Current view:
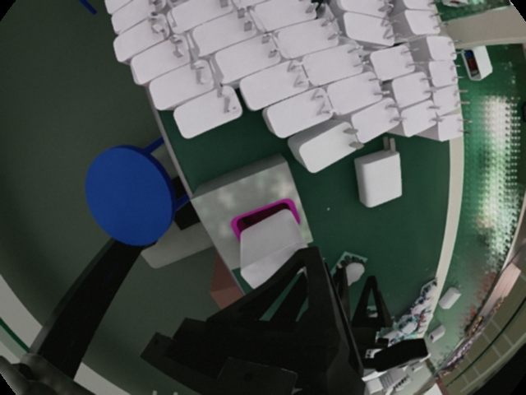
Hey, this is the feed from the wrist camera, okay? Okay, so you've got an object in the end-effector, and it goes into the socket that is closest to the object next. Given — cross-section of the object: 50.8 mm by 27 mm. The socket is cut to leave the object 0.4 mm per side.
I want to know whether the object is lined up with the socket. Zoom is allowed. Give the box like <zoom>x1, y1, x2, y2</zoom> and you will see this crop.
<zoom>210, 180, 320, 290</zoom>
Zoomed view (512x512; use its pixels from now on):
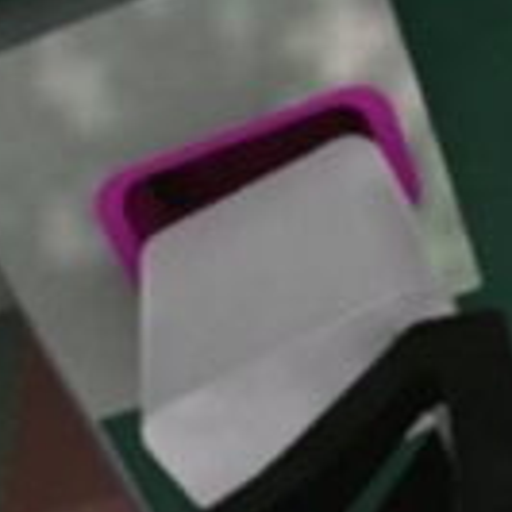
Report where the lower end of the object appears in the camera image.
(278, 239)
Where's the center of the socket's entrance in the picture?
(259, 201)
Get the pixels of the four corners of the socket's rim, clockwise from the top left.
(110, 188), (361, 94), (403, 212), (166, 298)
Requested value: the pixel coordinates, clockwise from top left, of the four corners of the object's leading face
(129, 247), (365, 122), (424, 229), (199, 342)
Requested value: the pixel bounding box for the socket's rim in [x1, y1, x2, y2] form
[110, 94, 403, 298]
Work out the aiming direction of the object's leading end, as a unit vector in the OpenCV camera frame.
[-0.08, -0.38, 0.92]
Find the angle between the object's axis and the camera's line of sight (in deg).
32
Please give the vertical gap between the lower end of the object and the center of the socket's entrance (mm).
7.2
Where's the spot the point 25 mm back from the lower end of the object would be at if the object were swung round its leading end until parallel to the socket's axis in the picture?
(293, 312)
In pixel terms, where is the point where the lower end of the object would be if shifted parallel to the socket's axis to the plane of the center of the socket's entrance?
(274, 220)
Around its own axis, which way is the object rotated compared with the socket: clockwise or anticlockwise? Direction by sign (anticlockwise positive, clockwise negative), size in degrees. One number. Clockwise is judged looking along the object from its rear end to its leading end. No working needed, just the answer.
+8
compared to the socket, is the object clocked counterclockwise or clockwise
counterclockwise
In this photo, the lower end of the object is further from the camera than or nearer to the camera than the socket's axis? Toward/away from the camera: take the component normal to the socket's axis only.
Further
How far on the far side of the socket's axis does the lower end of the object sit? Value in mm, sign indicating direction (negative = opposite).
+5.0
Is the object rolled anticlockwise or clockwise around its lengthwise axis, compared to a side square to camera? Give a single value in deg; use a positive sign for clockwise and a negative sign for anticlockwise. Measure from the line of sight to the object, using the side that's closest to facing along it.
-18
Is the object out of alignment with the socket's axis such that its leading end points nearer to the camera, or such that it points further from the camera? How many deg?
1 degree nearer
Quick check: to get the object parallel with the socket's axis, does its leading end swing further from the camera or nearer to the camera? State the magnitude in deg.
1 degree further
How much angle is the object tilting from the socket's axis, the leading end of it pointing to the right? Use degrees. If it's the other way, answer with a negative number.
0
